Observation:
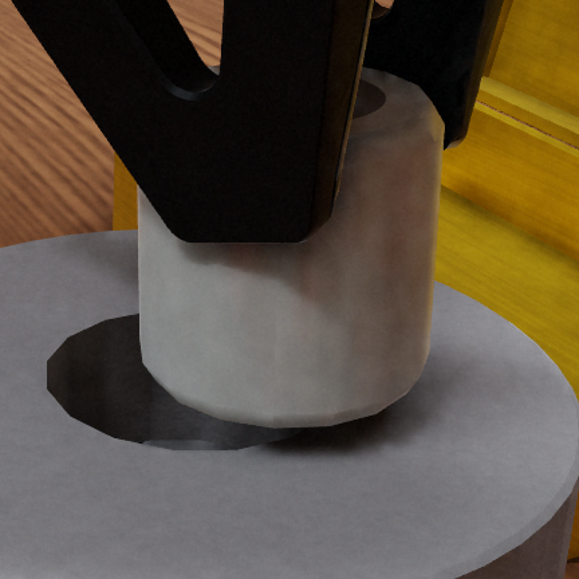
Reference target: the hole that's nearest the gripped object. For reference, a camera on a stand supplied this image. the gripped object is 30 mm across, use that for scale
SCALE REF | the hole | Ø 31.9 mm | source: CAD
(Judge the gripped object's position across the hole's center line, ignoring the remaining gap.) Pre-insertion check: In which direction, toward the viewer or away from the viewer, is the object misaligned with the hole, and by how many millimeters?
Toward the viewer, 3.4 mm
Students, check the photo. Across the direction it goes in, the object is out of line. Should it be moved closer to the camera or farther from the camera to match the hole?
Farther
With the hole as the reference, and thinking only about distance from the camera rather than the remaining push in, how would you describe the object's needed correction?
Further from the camera
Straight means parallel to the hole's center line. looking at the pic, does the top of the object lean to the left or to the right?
left
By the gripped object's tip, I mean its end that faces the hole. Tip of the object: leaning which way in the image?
Right
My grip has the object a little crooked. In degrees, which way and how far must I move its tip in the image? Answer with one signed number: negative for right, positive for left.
2°
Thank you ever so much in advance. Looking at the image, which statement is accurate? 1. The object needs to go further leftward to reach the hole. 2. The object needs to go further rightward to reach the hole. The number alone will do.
1
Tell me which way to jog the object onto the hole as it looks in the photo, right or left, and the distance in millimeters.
Left, 9.7 millimeters
